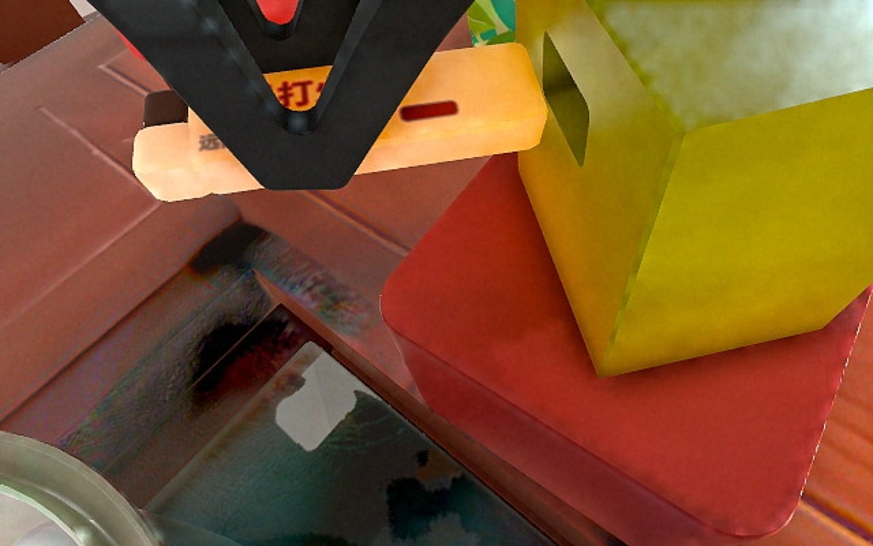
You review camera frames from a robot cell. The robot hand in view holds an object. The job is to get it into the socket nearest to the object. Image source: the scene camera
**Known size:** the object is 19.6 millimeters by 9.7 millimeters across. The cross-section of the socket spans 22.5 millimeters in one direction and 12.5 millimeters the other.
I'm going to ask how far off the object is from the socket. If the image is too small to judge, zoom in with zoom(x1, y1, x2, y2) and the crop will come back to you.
zoom(310, 0, 620, 310)
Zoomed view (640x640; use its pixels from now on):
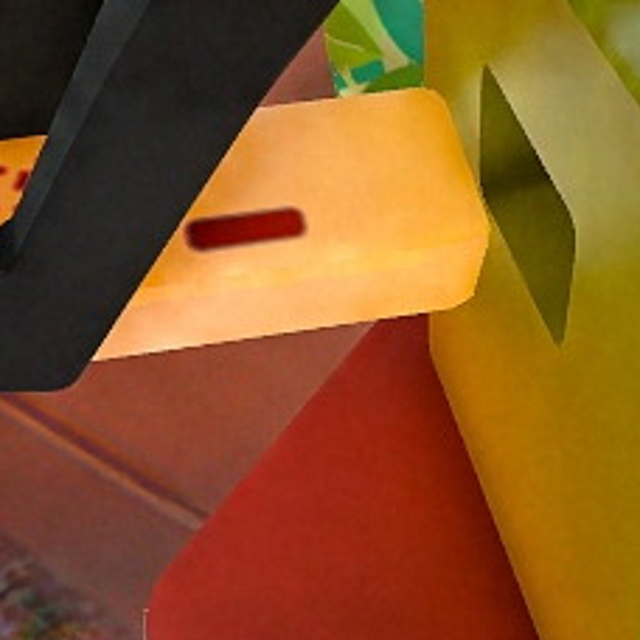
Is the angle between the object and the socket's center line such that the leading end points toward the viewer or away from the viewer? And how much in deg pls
away, 5°
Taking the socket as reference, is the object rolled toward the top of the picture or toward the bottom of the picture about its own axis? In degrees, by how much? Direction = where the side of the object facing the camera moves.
down, 10°
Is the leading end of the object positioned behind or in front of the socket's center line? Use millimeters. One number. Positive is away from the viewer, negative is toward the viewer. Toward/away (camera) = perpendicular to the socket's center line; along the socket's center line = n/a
14.9
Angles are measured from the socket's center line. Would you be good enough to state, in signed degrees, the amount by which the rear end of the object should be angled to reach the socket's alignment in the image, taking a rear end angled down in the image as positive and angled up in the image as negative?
+5°
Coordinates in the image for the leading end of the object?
(461, 194)
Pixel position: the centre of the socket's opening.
(521, 204)
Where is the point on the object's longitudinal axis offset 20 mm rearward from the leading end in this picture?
(251, 223)
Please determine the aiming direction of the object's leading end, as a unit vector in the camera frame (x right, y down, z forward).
[0.98, -0.16, 0.08]
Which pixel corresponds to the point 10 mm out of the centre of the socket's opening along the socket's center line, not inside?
(399, 233)
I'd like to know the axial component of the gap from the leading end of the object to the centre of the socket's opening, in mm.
1.1 mm
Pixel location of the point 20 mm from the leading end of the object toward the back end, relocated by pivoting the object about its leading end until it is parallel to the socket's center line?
(253, 244)
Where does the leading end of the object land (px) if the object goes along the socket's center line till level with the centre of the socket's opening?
(472, 191)
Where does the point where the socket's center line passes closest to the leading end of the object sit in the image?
(508, 207)
